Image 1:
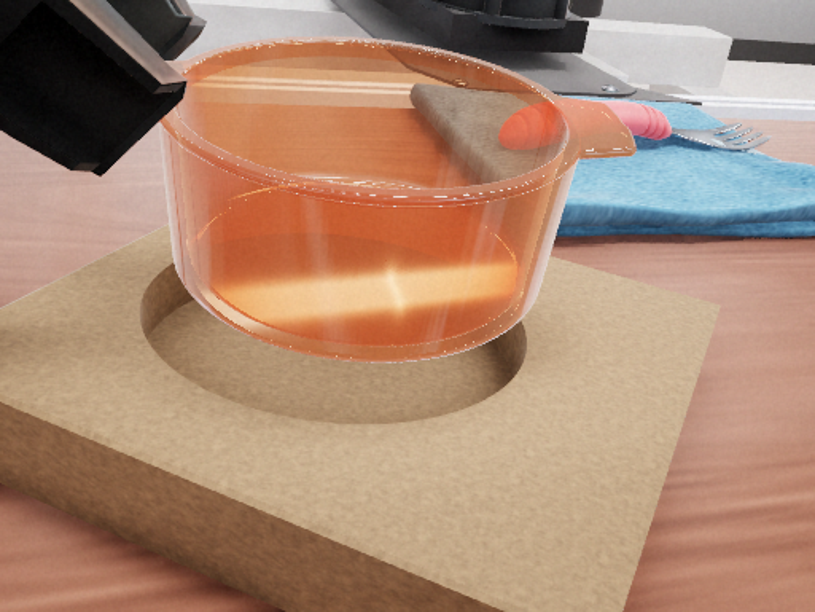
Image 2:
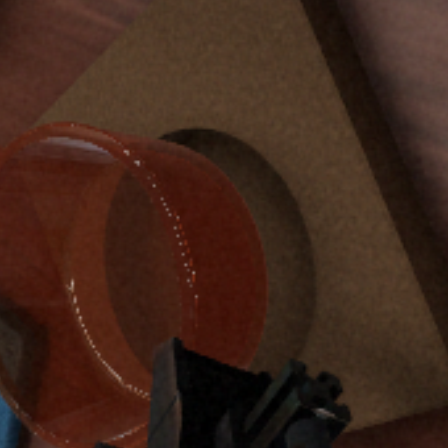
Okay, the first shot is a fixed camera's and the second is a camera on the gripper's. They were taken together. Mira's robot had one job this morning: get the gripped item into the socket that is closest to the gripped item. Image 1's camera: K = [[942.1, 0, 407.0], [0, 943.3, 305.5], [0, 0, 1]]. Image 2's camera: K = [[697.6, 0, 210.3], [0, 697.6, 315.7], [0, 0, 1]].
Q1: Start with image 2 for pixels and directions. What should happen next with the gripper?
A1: Tilt the gripped item's tail end 5° farther from the camera, pivoting on its leading end. Move the gripped item 5.2 mm closer to the camera. Then push it straight in.
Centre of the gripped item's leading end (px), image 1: (359, 261)
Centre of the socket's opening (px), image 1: (338, 312)
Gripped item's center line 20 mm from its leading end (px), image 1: (366, 181)
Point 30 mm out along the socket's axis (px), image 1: (351, 189)
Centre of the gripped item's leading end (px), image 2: (158, 279)
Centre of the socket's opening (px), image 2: (196, 273)
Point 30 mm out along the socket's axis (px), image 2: (123, 288)
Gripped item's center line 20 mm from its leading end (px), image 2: (111, 287)
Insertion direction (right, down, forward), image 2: [0.66, -0.18, 0.73]
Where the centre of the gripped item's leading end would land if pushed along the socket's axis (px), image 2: (184, 274)
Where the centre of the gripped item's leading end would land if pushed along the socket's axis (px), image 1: (354, 306)
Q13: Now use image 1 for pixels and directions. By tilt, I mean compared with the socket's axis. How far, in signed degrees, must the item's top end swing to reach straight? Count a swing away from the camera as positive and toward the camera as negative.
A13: +5°
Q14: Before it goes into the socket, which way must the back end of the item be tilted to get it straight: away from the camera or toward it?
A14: The back end must be tilted 5° away from the camera.
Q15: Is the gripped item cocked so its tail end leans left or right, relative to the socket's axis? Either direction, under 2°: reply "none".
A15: none
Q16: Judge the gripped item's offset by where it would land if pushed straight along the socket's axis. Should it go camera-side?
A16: Yes.
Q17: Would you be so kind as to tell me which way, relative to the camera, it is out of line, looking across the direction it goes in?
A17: Away from the camera
